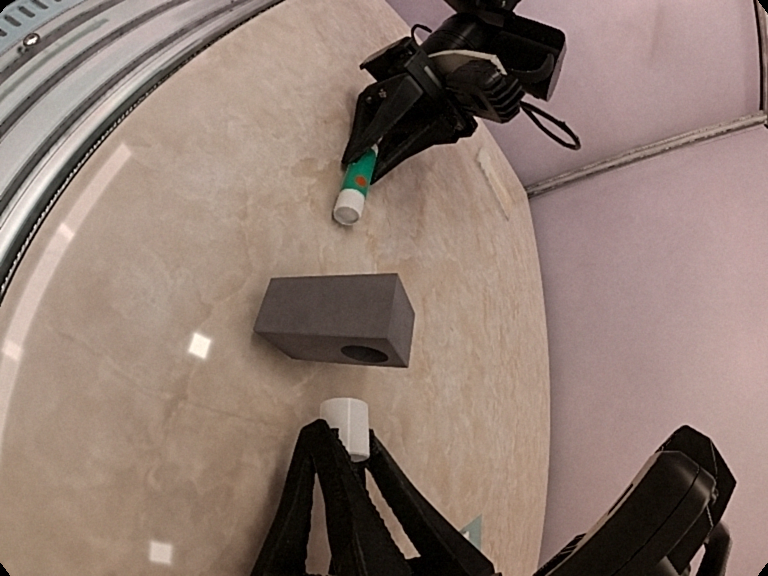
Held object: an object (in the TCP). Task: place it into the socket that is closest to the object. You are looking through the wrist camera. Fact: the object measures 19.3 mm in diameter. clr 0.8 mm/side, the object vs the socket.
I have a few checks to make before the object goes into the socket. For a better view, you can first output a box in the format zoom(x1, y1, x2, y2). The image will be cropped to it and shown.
zoom(300, 290, 480, 470)
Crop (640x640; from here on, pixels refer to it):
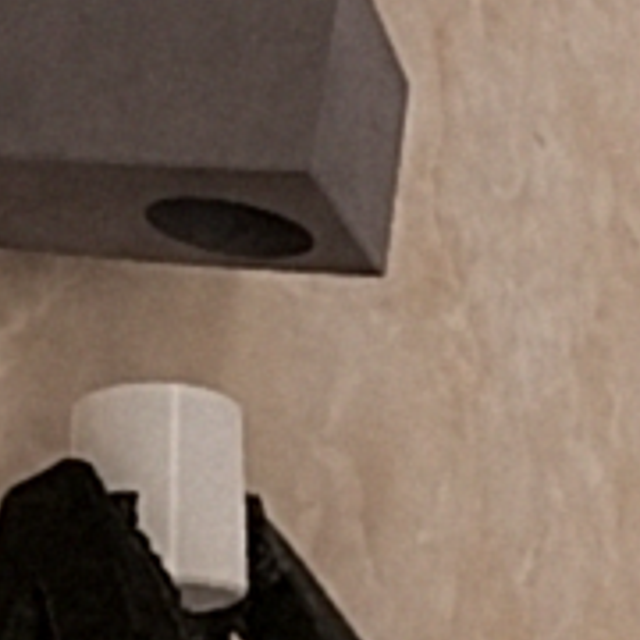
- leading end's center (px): (157, 414)
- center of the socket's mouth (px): (228, 229)
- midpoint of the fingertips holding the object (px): (135, 503)
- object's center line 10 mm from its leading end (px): (157, 496)
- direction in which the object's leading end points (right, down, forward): [-0.06, -0.75, 0.66]
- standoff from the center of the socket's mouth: 24 mm
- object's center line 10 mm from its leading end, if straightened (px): (141, 497)
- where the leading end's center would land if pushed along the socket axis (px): (194, 227)

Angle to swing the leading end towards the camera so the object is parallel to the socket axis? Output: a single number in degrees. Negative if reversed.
13

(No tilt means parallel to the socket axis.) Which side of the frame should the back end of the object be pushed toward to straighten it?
Left

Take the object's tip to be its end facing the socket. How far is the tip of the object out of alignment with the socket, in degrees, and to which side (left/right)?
10 degrees, left

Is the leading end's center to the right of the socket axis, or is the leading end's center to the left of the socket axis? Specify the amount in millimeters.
4 mm left

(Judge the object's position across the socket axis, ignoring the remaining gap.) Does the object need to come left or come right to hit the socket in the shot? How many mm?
Right, 4 mm
